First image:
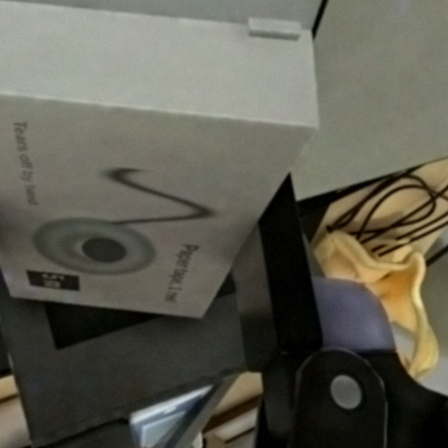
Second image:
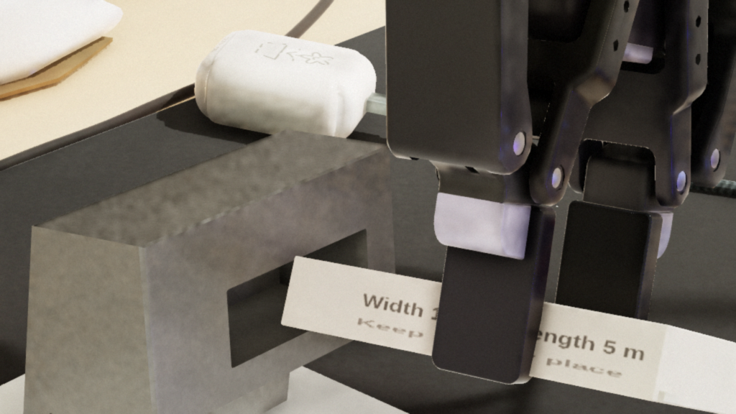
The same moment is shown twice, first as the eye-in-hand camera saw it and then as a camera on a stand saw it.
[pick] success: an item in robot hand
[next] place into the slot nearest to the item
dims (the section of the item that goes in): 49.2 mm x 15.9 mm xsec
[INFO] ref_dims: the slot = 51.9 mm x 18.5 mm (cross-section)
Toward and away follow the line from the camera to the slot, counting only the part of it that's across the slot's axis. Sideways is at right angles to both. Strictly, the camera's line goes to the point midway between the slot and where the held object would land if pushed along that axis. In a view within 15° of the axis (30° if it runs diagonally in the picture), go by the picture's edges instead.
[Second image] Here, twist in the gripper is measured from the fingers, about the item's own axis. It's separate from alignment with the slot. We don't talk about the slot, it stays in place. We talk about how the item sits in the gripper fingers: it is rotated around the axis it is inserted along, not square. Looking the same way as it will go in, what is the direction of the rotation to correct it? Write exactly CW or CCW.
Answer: CCW
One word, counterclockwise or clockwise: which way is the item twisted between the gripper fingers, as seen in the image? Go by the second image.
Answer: clockwise
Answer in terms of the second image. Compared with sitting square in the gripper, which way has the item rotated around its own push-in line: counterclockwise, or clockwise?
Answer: It has rotated clockwise, by 7 degrees.
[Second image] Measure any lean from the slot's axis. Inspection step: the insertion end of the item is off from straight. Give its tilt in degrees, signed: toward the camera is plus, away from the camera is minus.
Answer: 4°
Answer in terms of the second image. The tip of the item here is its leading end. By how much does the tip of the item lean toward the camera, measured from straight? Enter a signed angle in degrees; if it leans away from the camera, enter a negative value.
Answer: 4°
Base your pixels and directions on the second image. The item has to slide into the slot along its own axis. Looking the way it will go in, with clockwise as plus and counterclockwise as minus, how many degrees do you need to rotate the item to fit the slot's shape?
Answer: -24°
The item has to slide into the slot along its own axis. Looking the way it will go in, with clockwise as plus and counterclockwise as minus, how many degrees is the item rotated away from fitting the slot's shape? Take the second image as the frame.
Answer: +24°
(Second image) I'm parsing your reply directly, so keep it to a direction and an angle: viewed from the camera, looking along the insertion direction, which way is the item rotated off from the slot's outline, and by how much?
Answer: clockwise 24°
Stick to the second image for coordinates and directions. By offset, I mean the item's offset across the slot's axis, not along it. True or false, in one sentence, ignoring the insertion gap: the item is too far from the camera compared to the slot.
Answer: True, it is too far from the camera.
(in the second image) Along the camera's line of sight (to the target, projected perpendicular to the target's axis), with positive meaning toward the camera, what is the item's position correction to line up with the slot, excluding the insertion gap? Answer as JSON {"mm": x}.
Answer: {"mm": 9}
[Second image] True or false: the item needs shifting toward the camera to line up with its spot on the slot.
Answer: True
